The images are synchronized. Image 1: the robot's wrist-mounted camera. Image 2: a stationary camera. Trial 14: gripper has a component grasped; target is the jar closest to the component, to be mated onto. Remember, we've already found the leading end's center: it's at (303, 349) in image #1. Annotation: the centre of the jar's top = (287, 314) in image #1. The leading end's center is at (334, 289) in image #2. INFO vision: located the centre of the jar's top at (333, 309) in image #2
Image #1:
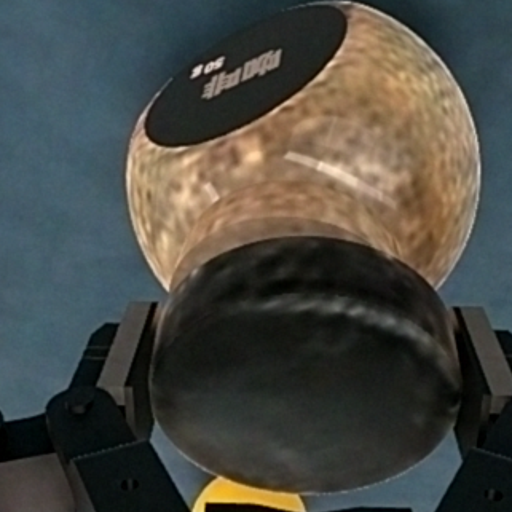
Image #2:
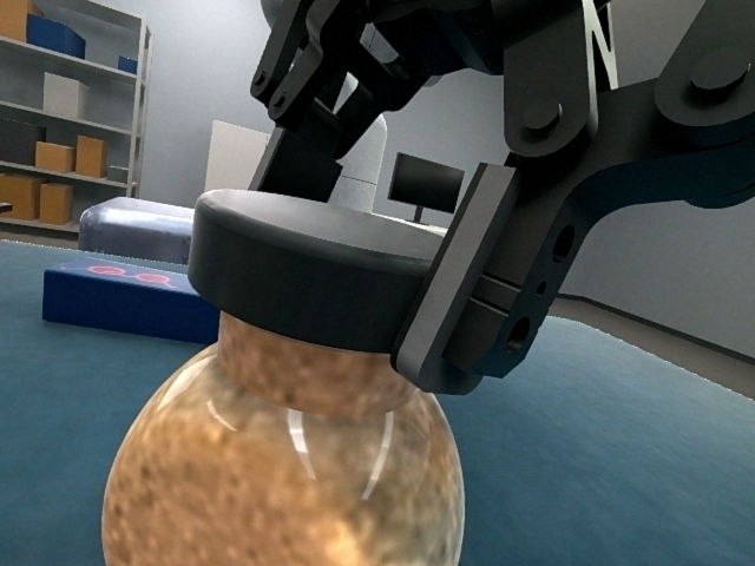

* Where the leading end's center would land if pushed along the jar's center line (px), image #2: (329, 315)
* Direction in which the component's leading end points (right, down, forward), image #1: [0.05, -0.66, 0.75]
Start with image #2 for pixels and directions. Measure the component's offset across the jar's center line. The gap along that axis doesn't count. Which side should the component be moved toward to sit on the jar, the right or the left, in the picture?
right
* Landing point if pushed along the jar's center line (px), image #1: (304, 328)
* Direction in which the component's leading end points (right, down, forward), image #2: [-0.24, 0.94, 0.26]
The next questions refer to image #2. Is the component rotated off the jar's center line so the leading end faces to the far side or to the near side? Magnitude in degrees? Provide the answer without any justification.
3° to the far side
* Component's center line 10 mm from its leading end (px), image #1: (303, 383)
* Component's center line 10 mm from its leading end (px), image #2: (343, 249)
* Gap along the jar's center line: 6.7 mm
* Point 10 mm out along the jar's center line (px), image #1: (284, 345)
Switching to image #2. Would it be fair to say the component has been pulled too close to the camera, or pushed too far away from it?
pulled
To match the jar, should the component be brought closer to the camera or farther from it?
Farther
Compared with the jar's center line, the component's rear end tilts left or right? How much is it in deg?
1° right
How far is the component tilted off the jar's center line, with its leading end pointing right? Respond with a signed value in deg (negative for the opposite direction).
-1
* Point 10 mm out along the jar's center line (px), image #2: (340, 272)
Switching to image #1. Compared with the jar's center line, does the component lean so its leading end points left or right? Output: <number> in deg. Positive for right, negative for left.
-3
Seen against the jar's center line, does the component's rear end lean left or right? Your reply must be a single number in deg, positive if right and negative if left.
3
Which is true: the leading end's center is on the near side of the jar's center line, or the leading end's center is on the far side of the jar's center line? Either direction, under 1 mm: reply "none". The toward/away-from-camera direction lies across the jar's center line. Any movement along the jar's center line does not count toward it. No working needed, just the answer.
Far side
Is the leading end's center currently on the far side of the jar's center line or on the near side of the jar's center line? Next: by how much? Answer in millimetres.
3.8 mm to the far side
